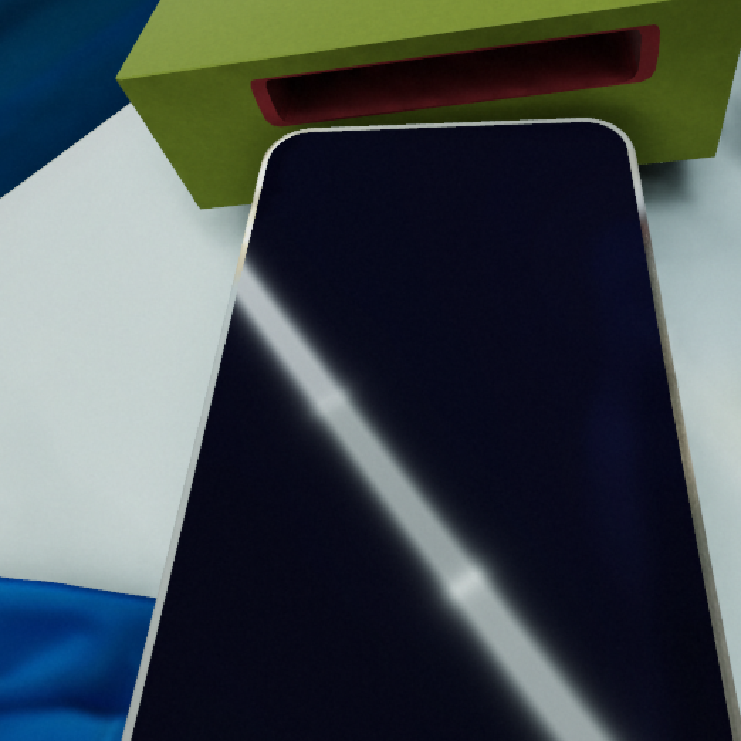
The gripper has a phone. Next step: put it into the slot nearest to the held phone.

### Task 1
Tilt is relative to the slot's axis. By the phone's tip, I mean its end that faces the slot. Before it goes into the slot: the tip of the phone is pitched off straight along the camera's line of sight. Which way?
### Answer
Toward the lens

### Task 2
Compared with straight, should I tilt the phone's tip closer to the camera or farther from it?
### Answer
Farther from the camera.

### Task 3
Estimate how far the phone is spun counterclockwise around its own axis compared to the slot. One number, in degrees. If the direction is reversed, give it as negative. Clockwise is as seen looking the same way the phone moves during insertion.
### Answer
-6

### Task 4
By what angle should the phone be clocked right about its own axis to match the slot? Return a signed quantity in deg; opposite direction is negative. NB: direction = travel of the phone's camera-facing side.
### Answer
-6

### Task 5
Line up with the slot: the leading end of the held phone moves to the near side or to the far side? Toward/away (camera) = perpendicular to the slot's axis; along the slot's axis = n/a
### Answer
Near side

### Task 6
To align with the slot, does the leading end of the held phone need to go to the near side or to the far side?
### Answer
Near side

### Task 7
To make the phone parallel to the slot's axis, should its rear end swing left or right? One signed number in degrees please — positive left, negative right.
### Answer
0

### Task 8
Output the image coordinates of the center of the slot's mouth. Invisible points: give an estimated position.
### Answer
(446, 80)

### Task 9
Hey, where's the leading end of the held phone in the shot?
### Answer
(445, 137)

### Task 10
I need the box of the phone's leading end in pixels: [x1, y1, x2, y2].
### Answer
[288, 113, 606, 158]

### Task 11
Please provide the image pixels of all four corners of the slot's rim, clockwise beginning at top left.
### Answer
(262, 80), (643, 28), (638, 80), (281, 124)

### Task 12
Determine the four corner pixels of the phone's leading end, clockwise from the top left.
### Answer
(288, 125), (606, 113), (599, 149), (300, 158)

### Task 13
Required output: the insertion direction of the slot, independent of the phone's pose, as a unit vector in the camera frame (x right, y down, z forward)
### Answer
[0.05, -0.80, 0.59]

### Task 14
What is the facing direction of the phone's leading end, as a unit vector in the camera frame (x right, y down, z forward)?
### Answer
[0.05, -0.85, 0.52]

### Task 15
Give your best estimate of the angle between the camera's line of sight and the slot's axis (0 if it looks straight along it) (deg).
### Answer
34

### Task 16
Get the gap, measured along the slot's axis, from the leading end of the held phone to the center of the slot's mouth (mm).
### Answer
6.0

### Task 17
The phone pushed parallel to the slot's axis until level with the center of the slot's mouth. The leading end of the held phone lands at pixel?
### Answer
(445, 119)

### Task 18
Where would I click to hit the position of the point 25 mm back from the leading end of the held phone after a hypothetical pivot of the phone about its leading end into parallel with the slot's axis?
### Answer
(441, 221)

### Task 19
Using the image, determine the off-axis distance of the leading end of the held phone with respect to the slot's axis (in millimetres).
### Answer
9.9
